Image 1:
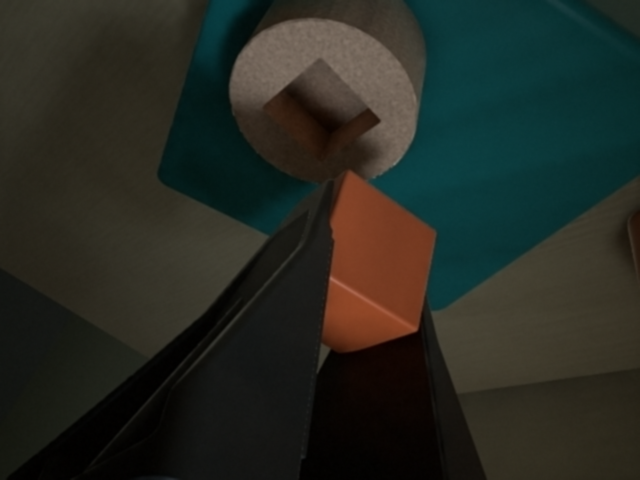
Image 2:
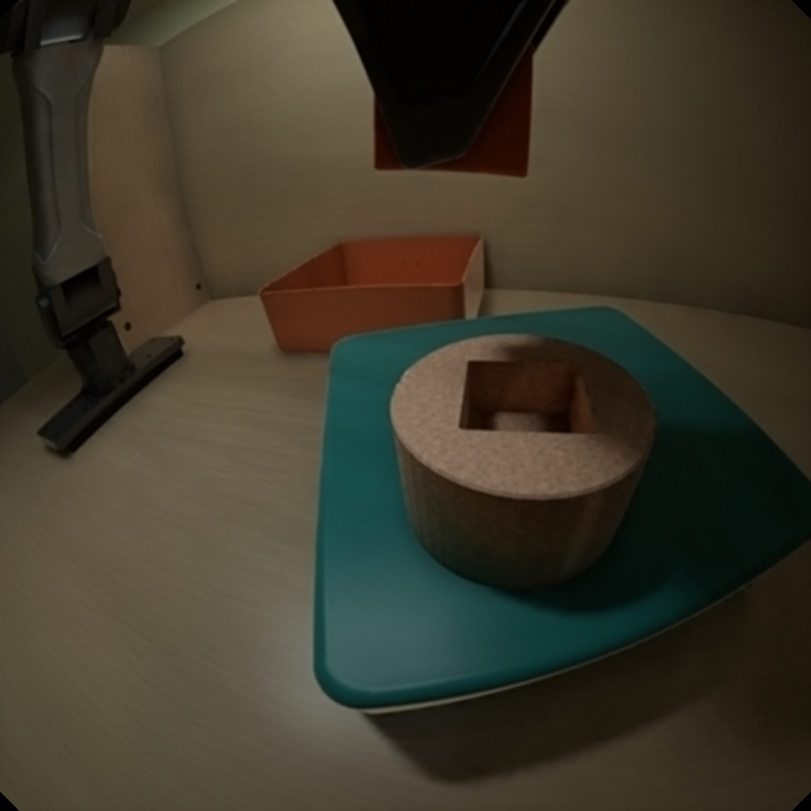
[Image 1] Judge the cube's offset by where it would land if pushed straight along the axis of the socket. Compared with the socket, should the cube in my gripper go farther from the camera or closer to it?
It should go farther from the camera.
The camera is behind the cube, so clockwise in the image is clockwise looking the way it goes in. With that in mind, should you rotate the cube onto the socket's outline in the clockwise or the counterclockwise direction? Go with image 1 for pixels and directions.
Rotate it in the clockwise direction.
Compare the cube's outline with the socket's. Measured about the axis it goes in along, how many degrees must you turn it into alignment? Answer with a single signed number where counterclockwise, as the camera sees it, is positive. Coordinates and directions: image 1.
-9.5 degrees
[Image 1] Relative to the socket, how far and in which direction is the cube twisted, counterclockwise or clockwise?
It's twisted 9.5° counterclockwise.
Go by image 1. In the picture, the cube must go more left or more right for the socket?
More left
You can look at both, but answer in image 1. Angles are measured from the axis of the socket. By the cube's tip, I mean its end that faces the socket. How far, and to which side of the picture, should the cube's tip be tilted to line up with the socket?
2.5° to the left
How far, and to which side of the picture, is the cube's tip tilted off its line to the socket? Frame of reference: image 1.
2.5° to the right
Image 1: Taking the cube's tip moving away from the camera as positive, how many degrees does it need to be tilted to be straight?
6.1°
